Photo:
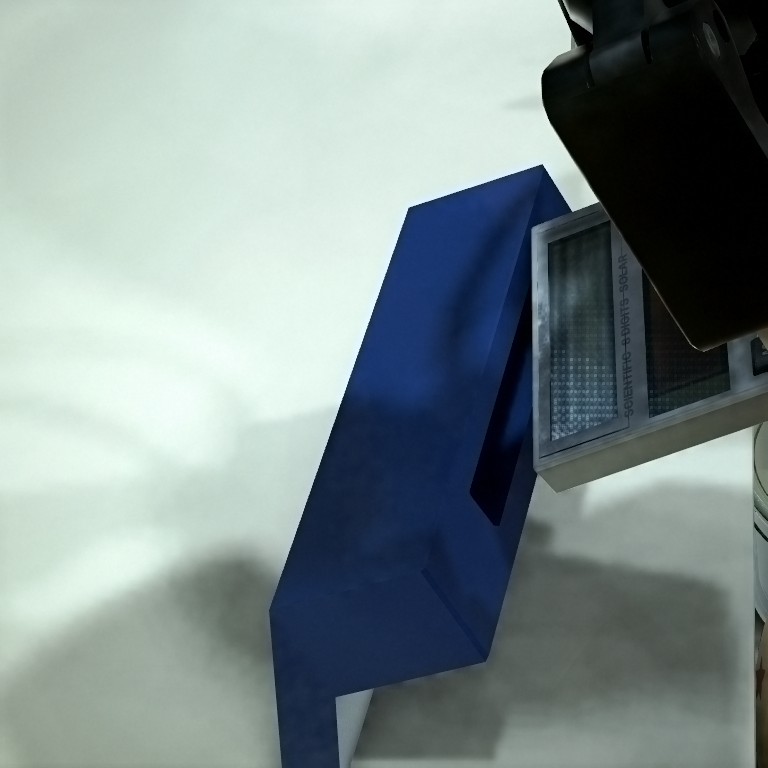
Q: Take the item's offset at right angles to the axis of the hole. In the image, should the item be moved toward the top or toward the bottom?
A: Bottom
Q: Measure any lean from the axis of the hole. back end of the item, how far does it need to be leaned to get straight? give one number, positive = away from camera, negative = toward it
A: -9°
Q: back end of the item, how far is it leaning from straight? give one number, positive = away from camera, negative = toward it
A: +9°
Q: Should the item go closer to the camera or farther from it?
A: Closer
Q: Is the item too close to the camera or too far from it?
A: Too far
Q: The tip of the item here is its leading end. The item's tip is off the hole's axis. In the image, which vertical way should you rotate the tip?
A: Up
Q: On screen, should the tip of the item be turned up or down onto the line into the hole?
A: up
